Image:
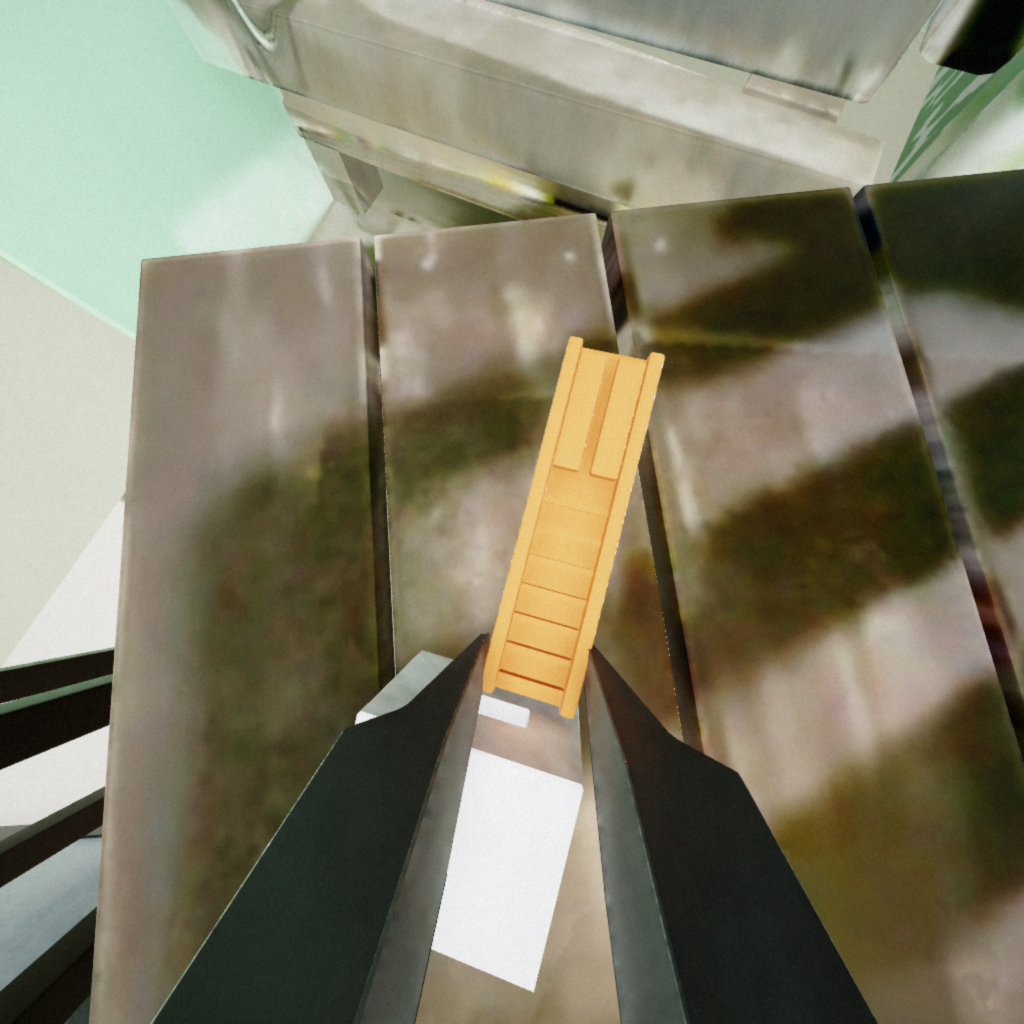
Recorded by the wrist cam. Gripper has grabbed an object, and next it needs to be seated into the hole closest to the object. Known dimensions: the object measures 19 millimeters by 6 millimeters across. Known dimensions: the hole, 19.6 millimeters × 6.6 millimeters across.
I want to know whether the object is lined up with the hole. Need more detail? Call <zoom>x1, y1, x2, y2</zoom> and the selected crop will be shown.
<zoom>300, 470, 770, 940</zoom>
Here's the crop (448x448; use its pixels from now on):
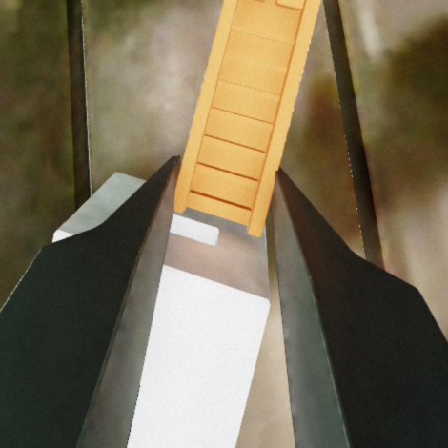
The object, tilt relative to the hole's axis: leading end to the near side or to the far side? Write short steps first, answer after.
If it were straight, the object would be seen about 62° from end-on
It's seen about 66° from end-on
Its back end leans 66 - 62 = 4° to the far side, so its leading end points to the near side
=> near side
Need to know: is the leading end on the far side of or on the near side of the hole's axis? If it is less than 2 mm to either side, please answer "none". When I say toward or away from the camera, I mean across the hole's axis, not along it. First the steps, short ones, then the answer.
Leading end at [215, 218], hole at [173, 223]
Gap along the axis ≈ 3.8 mm
Pushed straight in, it lands at [211, 235]
Its miss has a component of 1.6 px to the near side
Scale that way ≈ 2.74 px/mm
Offset = 1.6 / 2.74 = 0.6 mm
=> none
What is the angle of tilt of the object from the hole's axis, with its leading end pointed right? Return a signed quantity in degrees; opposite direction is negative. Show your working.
Leading end at [215, 218]
30 mm back along its center line: [251, 78]
If it were straight, that would be at [248, 78]
The difference has a component of 3.3 px right
At about 4.89 px/mm, that's 3.3 / 4.89 = 0.7 mm
Its back end leans asin(0.7 / 30) = 1° that way, so its leading end points left
=> -1
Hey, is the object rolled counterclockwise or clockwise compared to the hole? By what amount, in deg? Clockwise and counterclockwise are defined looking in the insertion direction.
2° counterclockwise
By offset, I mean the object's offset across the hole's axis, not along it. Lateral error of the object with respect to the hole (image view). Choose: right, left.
Right
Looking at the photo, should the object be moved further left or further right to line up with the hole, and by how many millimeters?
Further left, 8.4 mm
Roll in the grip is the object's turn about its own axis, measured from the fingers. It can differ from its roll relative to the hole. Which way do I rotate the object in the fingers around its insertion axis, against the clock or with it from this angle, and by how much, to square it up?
Against the clock, 2°
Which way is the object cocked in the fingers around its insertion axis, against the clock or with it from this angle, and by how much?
With the clock, 2°
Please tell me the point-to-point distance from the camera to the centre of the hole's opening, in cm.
8.4 cm
